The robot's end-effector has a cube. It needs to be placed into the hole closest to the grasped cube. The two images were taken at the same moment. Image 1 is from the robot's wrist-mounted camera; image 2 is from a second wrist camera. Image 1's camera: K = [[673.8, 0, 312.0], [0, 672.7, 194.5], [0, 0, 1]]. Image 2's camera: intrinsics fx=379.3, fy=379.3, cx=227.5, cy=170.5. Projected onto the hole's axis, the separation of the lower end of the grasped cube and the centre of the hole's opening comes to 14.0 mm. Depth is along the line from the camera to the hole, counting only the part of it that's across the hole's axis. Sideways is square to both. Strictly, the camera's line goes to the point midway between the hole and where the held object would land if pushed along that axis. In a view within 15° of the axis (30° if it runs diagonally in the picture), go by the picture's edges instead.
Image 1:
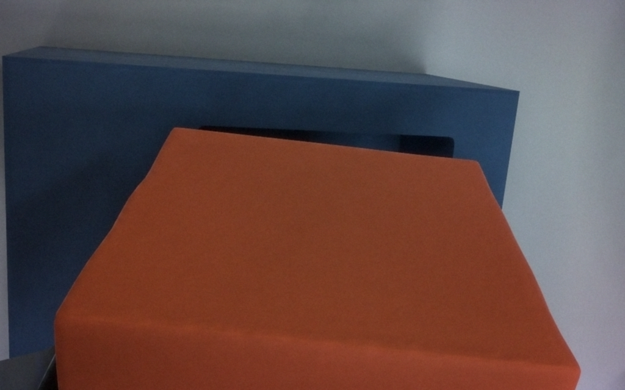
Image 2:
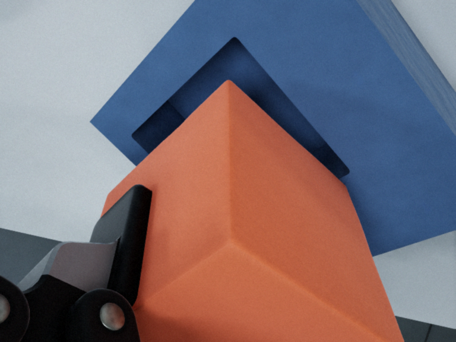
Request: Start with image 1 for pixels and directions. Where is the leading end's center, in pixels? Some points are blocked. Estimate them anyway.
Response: [309, 276]

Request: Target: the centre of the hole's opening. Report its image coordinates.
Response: [321, 264]

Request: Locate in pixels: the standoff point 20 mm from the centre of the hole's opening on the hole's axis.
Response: [346, 297]

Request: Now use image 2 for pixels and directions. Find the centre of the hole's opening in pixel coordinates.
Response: [231, 152]

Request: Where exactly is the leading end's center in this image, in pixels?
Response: [226, 189]

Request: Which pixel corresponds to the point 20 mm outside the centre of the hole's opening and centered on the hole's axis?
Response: [212, 184]

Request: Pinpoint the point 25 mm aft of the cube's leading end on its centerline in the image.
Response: [228, 243]

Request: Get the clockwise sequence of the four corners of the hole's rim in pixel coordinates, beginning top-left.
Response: [130, 135], [234, 35], [351, 172], [229, 232]

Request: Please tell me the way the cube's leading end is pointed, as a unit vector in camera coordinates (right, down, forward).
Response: [-0.02, -0.62, 0.79]

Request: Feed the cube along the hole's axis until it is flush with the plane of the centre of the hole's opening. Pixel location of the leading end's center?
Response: [238, 167]

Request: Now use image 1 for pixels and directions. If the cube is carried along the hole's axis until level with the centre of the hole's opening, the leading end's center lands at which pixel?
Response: [295, 255]

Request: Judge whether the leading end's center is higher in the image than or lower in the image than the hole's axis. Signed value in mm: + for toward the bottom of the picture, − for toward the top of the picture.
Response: -3.0

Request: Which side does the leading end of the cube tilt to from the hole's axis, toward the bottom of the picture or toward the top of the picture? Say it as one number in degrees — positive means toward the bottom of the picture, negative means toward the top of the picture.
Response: -12

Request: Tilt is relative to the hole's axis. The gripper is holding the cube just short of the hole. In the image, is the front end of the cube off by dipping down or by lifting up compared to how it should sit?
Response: up

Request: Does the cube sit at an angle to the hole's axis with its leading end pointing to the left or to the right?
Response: Right

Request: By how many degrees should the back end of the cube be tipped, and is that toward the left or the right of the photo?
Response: 16°, toward the right.

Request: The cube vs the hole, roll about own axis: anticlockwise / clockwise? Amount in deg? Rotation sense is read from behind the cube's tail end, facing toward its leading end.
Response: 0 degrees

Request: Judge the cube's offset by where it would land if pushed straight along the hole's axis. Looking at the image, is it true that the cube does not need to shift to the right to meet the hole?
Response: No

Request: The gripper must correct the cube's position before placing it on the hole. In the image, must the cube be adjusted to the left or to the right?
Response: To the right

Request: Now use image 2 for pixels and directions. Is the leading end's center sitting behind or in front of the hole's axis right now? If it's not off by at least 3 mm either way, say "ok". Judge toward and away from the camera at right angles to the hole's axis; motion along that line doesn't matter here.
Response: Behind

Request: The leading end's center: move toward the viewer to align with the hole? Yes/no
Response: Yes
